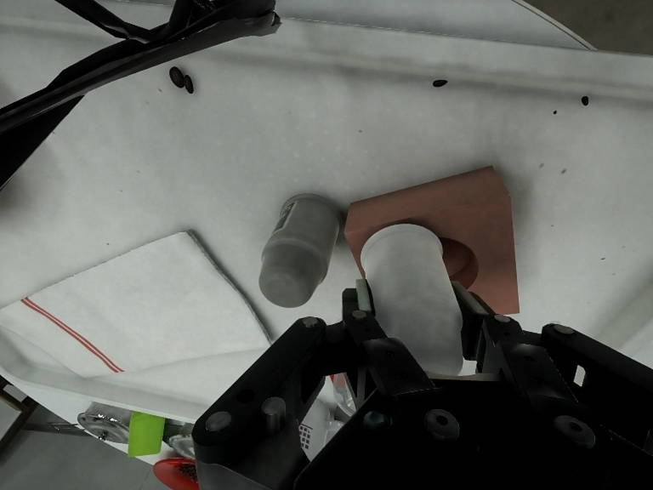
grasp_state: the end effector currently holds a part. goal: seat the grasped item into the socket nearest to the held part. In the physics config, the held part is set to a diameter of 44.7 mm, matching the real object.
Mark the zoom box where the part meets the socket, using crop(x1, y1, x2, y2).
crop(270, 100, 560, 390)
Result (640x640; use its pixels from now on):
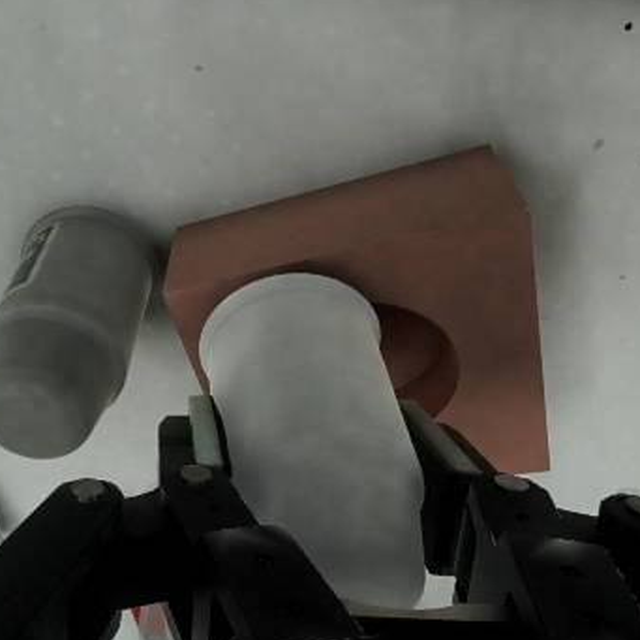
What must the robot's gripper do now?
Swing the part's back end 6° to the left and 3° nearer to the camera, pivoting on its leading end. Shift the part 17.1 mm to the right and 17.1 mm further from the camera. Then push it straight in.
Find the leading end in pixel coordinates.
[287, 342]
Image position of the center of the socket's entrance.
[359, 378]
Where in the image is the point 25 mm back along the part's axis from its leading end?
[301, 413]
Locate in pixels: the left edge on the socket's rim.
[265, 384]
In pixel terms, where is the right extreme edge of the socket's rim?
[460, 371]
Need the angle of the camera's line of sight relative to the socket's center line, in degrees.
41°
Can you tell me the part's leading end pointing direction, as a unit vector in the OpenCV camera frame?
[0.05, -0.62, 0.79]
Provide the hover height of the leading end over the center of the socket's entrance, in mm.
3.8 mm
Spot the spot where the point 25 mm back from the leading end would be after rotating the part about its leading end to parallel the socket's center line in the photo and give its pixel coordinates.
[289, 410]
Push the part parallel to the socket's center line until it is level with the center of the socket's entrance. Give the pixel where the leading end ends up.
[286, 332]
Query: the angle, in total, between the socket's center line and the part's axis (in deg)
7°
